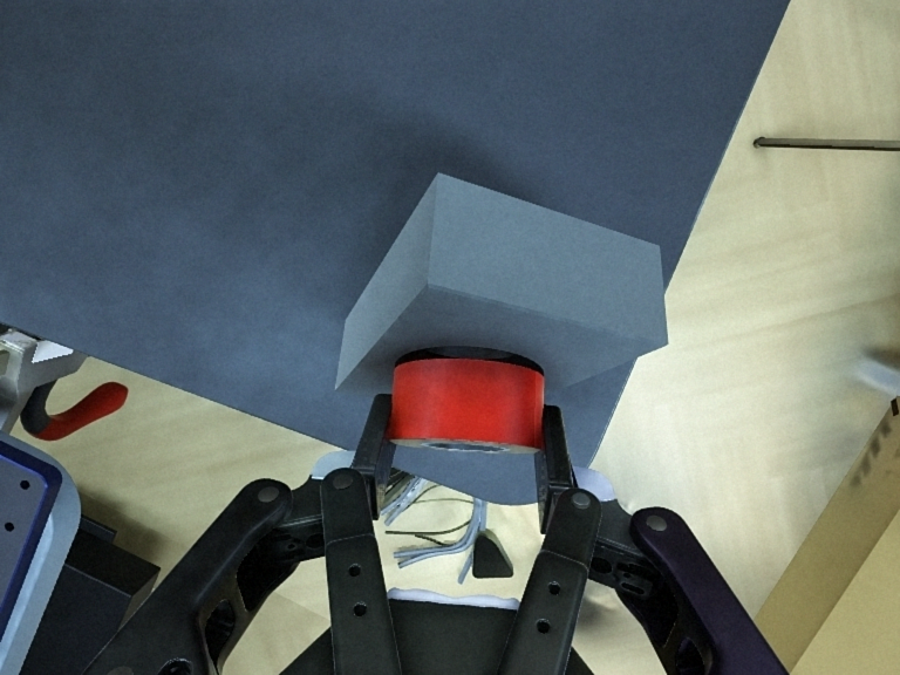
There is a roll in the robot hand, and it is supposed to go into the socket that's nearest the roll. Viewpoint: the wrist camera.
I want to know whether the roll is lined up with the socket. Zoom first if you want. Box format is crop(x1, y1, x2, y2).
crop(280, 280, 560, 560)
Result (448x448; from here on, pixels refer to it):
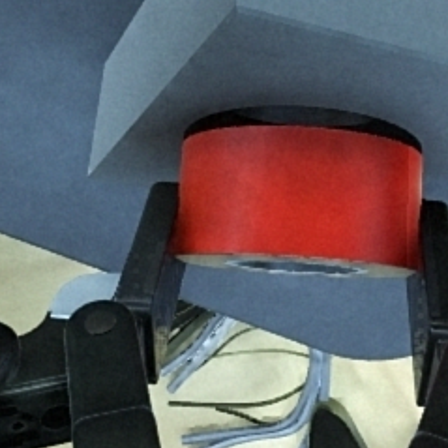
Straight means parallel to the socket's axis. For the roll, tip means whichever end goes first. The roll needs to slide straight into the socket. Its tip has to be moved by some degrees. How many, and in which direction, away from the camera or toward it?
6 degrees, away from the camera.
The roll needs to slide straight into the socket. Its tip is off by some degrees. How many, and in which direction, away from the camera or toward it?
6 degrees, toward the camera.
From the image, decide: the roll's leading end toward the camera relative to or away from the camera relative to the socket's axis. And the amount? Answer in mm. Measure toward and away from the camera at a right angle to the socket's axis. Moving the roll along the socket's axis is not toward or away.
5 mm toward
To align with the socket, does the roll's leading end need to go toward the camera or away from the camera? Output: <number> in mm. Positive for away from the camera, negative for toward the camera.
+5
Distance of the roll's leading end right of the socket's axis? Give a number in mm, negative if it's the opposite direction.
0
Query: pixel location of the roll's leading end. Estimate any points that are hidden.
[301, 152]
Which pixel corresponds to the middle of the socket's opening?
[301, 148]
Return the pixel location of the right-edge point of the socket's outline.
[421, 155]
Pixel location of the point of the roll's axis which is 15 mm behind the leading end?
[297, 222]
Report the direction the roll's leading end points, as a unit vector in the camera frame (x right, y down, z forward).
[0.06, -0.96, 0.27]
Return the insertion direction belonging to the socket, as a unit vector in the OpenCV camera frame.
[0.07, -0.93, 0.37]
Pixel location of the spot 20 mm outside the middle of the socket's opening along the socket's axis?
[296, 236]
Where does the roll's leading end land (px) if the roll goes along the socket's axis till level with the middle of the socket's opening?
[302, 140]
